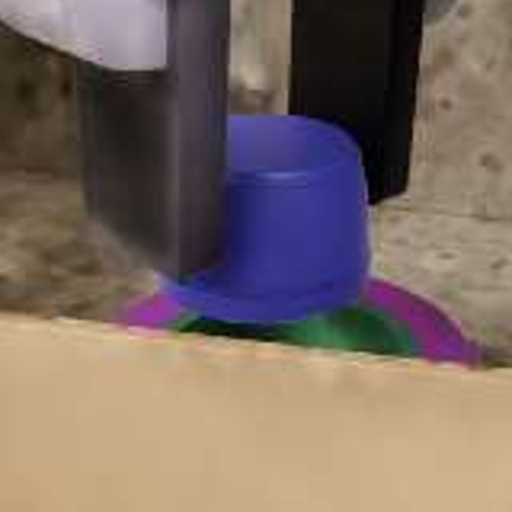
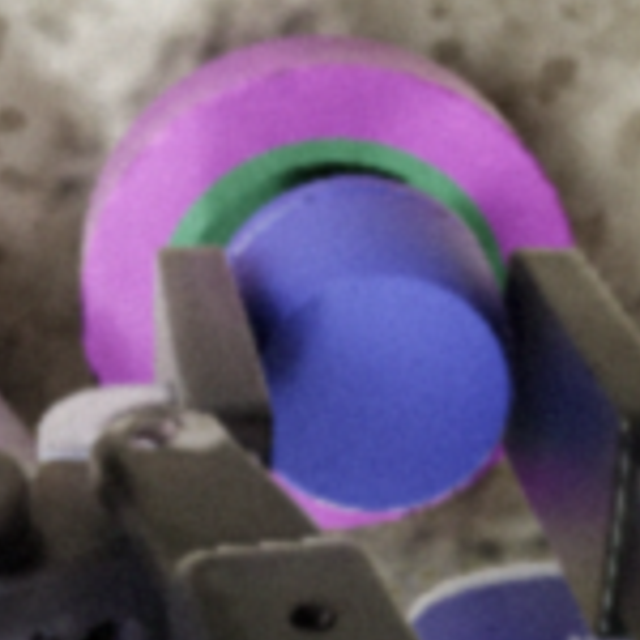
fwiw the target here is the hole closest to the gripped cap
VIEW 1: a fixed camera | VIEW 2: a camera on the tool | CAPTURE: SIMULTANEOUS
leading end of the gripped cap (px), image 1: [266, 274]
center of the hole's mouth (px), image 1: [285, 353]
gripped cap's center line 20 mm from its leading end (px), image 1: [265, 150]
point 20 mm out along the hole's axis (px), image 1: [286, 236]
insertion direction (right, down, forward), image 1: [-0.09, 0.91, 0.41]
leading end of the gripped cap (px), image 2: [350, 308]
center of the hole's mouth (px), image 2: [330, 307]
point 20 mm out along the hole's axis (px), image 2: [355, 382]
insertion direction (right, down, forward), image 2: [0.00, -0.25, 0.97]
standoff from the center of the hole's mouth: 11.8 mm
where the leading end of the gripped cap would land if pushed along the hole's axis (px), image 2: [335, 269]
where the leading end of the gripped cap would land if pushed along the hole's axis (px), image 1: [266, 340]

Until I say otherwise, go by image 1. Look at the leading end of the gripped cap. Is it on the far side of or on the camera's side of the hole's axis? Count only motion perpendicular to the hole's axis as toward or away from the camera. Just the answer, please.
far side

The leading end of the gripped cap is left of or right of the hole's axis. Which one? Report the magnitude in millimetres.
left, 2.9 mm

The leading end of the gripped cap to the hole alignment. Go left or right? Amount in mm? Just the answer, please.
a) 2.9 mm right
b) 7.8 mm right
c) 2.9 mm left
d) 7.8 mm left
a

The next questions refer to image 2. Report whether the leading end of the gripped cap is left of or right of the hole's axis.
right

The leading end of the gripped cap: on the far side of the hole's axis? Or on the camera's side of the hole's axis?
camera's side

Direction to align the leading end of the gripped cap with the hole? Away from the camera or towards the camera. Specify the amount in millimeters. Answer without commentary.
away, 4.4 mm
